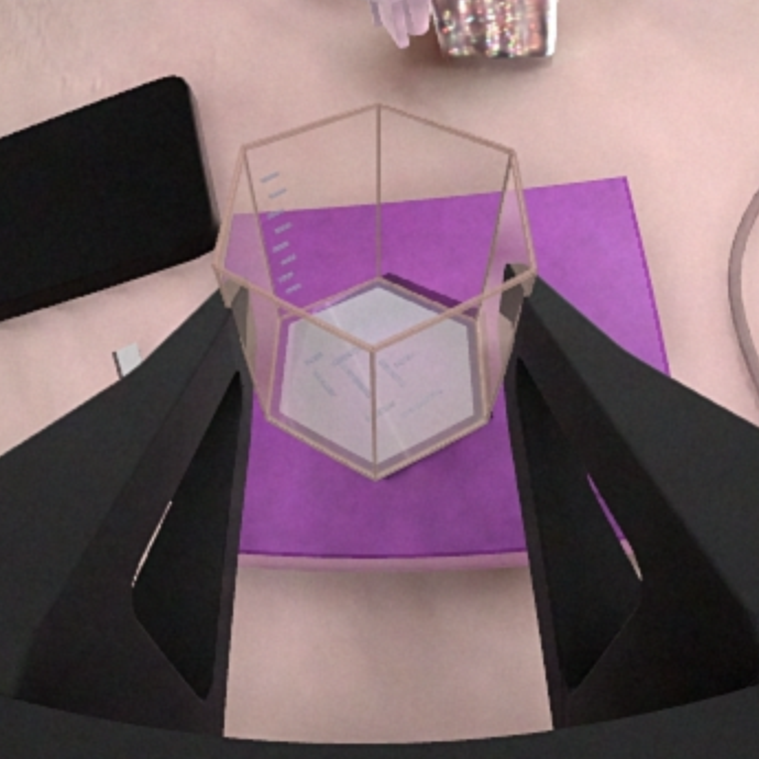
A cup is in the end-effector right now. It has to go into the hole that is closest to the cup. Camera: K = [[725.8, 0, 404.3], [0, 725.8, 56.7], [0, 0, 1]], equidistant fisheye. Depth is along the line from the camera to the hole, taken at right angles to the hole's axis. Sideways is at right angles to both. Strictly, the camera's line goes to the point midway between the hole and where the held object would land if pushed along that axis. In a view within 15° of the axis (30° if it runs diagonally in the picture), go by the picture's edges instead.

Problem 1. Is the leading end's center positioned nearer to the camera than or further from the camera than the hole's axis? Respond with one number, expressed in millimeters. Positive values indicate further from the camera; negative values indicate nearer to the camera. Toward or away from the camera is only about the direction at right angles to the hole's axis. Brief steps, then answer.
Leading end at x=377, y=372, hole at x=387, y=370
Gap along the axis ≈ 11.9 mm
Pushed straight in, it lands at x=388, y=394
Its miss has a component of 22.6 px nearer to the camera
Scale that way ≈ 4.58 px/mm
Offset = 22.6 / 4.58 = 4.9 mm
Answer: -4.9

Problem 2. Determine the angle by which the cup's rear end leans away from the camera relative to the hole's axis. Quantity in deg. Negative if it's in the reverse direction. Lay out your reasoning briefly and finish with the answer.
Leading end at x=377, y=372
30 mm back along its center line: x=376, y=267
If it were straight, that would be at x=339, y=295
The difference has a component of 12.9 px further from the camera
At about 5.69 px/mm, that's 12.9 / 5.69 = 2.3 mm
Its rear end leans asin(2.3 / 30) = 4° that way, so its leading end points nearer to the camera
Answer: +4

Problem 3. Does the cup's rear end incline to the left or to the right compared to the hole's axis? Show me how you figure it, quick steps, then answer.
Leading end at x=377, y=372
30 mm back along its center line: x=376, y=267
If it were straight, that would be at x=339, y=295
The difference has a component of 45.5 px to the right
At about 6.74 px/mm, that's 45.5 / 6.74 = 6.8 mm
Its rear end leans asin(6.8 / 30) = 13° that way, so its leading end points to the left
Answer: right
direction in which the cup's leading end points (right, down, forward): [-0.02, 0.83, 0.55]
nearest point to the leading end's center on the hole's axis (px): x=376, y=346
